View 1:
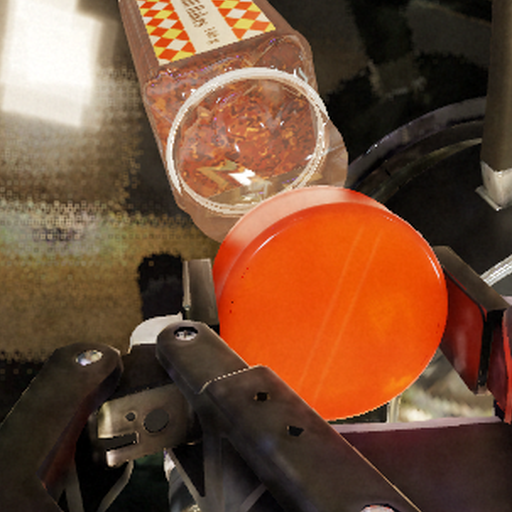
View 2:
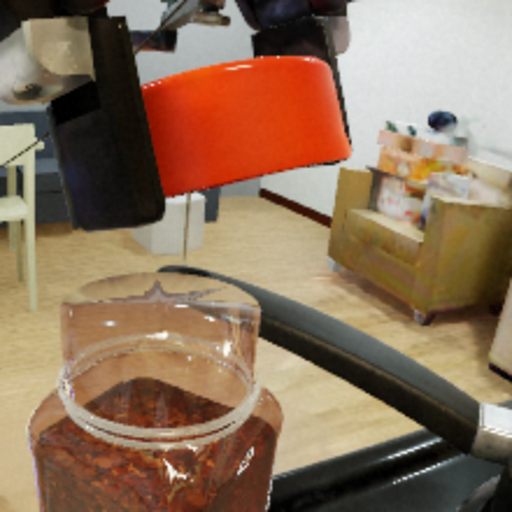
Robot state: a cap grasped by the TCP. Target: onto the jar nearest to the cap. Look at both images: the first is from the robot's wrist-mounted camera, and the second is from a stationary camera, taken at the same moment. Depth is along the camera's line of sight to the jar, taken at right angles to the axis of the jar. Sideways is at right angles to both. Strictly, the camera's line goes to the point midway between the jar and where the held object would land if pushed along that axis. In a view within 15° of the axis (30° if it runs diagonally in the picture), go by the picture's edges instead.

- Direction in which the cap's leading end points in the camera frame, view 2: [0.22, 0.92, 0.32]
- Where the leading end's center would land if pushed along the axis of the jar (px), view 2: (214, 318)
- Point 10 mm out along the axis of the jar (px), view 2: (163, 265)
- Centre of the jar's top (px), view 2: (161, 303)
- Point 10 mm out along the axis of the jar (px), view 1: (276, 199)
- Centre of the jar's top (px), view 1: (267, 181)
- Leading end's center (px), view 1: (313, 286)
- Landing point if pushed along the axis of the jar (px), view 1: (279, 219)

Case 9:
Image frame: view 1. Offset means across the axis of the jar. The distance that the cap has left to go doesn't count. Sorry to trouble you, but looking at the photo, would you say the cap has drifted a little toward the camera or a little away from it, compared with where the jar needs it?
away

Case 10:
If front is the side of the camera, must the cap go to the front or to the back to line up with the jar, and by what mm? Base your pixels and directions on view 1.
To the front, 15.0 mm.
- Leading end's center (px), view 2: (227, 184)
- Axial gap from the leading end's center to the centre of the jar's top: 32.4 mm

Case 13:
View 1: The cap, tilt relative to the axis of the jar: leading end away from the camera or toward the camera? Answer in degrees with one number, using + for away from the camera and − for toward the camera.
21

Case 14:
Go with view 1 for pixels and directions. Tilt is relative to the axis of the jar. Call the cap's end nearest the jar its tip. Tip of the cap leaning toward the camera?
No
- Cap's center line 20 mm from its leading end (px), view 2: (206, 97)
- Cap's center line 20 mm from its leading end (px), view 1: (334, 316)

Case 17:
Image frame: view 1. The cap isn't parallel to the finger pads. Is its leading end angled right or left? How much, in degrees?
Left, 3 deg

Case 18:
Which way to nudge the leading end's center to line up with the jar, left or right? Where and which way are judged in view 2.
Left

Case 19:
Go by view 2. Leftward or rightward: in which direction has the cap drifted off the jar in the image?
Rightward

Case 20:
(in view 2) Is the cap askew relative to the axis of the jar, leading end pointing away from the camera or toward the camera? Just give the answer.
Toward
